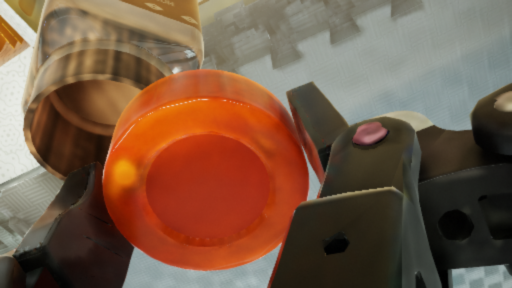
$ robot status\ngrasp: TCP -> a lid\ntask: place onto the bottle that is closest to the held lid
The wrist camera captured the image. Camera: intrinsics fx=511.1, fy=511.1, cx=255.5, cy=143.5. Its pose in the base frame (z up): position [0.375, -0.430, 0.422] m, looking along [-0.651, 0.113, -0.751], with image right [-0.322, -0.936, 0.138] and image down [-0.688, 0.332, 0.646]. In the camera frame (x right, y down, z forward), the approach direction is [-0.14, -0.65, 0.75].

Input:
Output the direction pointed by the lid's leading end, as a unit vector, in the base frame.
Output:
[-0.24, 0.03, -0.97]

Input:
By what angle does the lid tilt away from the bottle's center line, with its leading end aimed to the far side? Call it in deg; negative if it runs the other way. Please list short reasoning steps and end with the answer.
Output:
Leading end at (207, 158)
10 mm back along its center line: (207, 179)
If it were straight, that would be at (210, 188)
The difference has a component of 7.6 px to the near side
At about 3.25 px/mm, that's 7.6 / 3.25 = 2.3 mm
Its rear end leans asin(2.3 / 10) = 13° that way, so its leading end points to the far side
=> 13

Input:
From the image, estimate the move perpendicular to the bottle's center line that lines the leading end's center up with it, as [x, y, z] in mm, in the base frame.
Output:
[8.6, 23.1, 0.0]

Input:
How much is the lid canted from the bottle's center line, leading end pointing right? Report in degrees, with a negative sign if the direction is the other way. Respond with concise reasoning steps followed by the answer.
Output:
Leading end at (207, 158)
10 mm back along its center line: (207, 179)
If it were straight, that would be at (210, 188)
The difference has a component of 3.6 px left
At about 4.52 px/mm, that's 3.6 / 4.52 = 0.8 mm
Its rear end leans asin(0.8 / 10) = 5° that way, so its leading end points right
=> 5

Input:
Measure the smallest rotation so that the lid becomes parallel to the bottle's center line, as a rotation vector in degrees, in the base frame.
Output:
[-2, -14, 0]

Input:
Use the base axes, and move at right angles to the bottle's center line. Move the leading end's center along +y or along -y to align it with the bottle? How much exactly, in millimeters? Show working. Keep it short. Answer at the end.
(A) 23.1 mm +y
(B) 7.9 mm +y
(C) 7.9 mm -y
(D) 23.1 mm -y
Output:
Move right ≈ -24.5 mm, along [-0.45, -0.89, 0.00]
Move to the far side ≈ 2.8 mm, along [-0.89, 0.45, 0.00]
y: -24.5 × -0.89 + 2.8 × 0.45 = 23.1 mm
=> A

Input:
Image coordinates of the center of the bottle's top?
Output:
(104, 138)

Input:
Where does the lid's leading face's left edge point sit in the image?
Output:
(111, 153)

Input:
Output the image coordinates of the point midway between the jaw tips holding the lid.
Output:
(208, 159)

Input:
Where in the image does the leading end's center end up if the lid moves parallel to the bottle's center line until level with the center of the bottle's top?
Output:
(205, 131)
